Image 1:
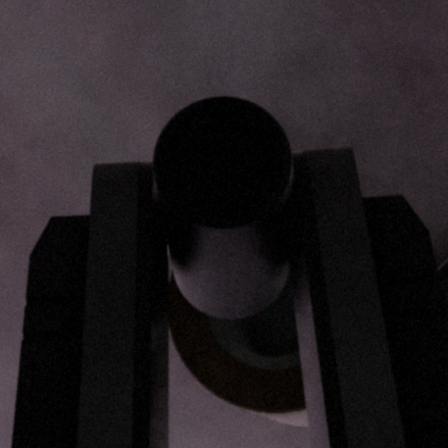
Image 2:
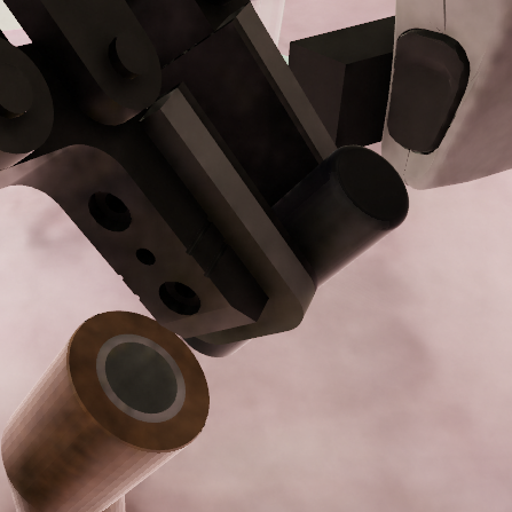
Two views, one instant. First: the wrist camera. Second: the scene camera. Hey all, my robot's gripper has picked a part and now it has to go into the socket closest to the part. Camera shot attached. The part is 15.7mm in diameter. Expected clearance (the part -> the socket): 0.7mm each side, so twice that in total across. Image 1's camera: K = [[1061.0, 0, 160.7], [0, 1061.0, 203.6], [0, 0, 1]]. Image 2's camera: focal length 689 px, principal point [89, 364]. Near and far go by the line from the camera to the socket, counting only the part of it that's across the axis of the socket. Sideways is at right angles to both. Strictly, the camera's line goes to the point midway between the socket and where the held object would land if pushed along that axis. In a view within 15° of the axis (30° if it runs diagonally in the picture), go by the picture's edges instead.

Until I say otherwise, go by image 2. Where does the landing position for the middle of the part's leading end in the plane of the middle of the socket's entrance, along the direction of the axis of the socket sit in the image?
[153, 374]
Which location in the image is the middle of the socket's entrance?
[141, 376]
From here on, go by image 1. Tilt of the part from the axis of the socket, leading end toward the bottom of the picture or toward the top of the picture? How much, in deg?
down, 2°
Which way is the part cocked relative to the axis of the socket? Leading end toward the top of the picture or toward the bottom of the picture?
down
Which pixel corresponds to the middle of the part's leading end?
[230, 262]
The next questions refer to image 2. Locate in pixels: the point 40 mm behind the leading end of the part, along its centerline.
[355, 198]
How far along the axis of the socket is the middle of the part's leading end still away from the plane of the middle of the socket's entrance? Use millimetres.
21.4 mm
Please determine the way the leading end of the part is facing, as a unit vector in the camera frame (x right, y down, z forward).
[-0.36, 0.37, 0.86]
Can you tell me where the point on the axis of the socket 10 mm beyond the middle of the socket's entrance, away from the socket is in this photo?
[165, 352]
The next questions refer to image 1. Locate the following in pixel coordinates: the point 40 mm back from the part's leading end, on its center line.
[222, 168]
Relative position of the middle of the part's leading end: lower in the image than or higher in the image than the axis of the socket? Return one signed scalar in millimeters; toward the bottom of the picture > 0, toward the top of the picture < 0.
-1.8
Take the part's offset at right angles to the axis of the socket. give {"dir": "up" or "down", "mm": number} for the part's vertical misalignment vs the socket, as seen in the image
{"dir": "up", "mm": 1.8}
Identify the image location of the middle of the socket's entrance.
[273, 299]
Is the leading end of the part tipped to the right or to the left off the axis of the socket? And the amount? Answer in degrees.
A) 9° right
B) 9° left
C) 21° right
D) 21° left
B
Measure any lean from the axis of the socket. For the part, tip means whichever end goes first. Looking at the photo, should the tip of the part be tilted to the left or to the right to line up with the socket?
To the right.
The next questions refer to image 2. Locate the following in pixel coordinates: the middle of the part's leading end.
[208, 319]
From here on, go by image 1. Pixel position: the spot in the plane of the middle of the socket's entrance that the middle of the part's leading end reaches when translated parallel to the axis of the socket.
[256, 289]
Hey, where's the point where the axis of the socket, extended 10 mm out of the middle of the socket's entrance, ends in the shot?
[263, 288]
